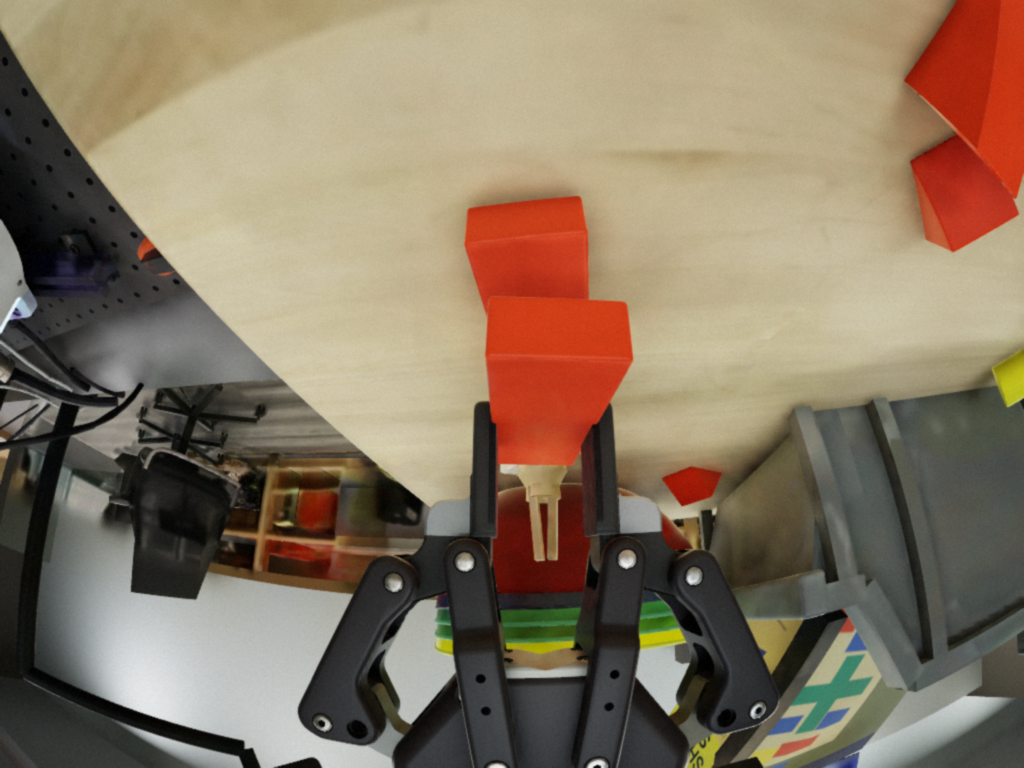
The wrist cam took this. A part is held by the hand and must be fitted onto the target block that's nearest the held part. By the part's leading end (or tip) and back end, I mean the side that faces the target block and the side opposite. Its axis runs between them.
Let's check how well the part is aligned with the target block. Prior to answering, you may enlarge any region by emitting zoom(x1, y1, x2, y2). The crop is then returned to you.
zoom(320, 70, 710, 460)
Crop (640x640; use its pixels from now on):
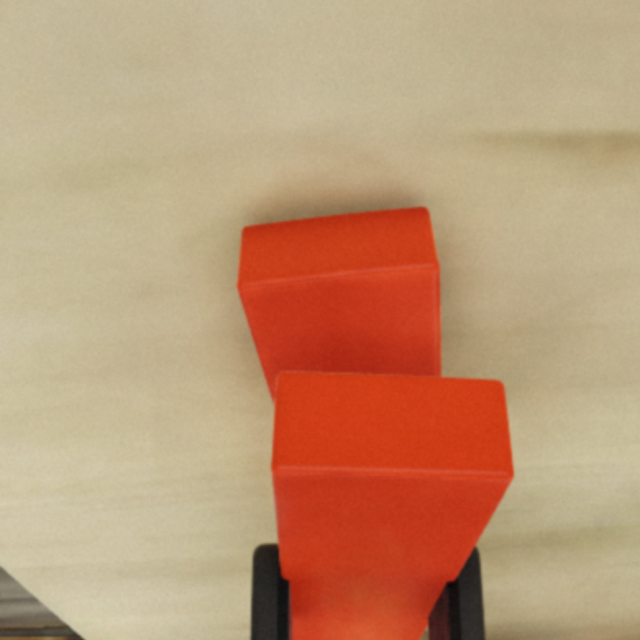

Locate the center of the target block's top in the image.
(364, 448)

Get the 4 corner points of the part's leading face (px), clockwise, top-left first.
(276, 367), (505, 376), (414, 589), (290, 587)

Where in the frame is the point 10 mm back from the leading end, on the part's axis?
(366, 565)

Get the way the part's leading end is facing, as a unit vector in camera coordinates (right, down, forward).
[0.02, -0.92, 0.40]

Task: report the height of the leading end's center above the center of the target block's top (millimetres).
14

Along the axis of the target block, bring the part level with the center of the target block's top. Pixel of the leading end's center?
(363, 450)

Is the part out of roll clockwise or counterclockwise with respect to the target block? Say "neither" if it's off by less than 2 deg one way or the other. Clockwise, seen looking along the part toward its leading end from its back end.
clockwise

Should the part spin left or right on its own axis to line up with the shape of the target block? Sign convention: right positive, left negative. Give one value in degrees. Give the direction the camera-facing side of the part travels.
-9

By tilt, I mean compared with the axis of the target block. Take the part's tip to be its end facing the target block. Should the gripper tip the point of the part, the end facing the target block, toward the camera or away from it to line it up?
Away from it

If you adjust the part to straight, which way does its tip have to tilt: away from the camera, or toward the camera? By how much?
Away from the camera, 5 degrees

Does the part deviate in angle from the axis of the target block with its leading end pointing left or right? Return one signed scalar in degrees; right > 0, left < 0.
2

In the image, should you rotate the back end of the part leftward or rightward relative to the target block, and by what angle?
Rightward, 2°
